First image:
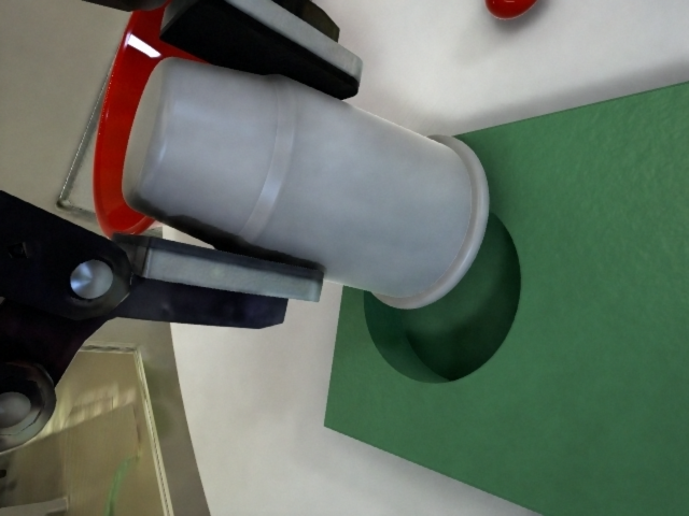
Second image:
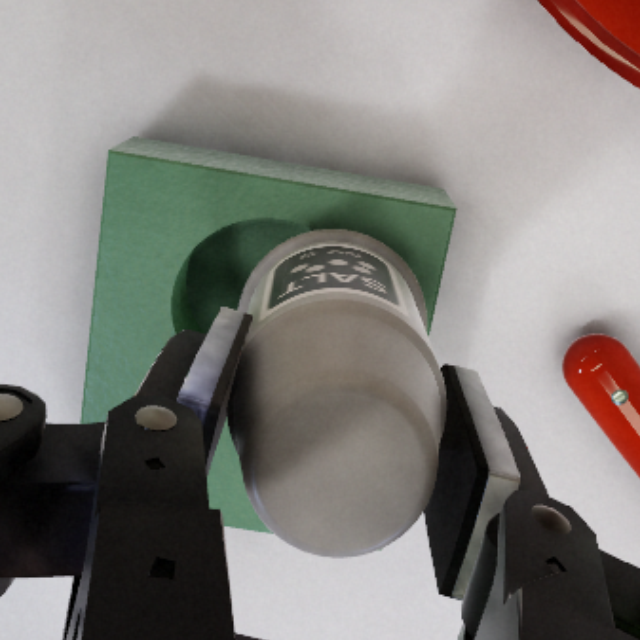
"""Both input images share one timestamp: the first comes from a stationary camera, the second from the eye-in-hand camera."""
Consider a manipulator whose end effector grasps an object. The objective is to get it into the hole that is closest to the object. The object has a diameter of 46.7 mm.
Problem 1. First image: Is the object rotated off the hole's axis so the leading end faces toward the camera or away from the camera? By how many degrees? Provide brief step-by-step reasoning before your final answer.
If it were straight, the object would be seen about 41° from end-on
It's seen about 48° from end-on
Its tail end leans 48 - 41 = 7° away from the camera, so its leading end points toward the camera
=> toward, 7°
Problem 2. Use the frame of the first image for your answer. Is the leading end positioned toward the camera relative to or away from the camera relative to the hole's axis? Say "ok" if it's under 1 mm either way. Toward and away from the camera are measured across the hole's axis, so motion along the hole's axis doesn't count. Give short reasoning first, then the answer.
The first image: leading end at [420, 223], hole at [430, 286]
The second image: leading end at [332, 319], hole at [267, 311]
Let g be the gap along the axis, d the offset away from the first image's camera, and s the offset downward in the first image
s ≈ -15.1 mm
In the first image it looks 6.7 mm out along the axis: 0.61 g + 0.79 d + 0.08 s = 6.7
In the second image it looks -1.7 mm out along the axis: 0.42 g - 0.89 d - 0.16 s = -1.7
Solving: g = 4.3 mm, d = 6.7 mm
=> away
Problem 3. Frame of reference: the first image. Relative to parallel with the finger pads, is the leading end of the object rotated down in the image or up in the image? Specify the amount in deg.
0°
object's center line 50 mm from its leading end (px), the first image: [247, 166]
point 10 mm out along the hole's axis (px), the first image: [406, 280]
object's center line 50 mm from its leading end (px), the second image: [337, 407]
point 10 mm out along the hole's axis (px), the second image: [263, 328]
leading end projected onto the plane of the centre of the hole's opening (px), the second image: [332, 312]
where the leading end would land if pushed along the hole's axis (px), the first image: [429, 227]
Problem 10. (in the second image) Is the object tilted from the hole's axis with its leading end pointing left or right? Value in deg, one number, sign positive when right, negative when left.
-1
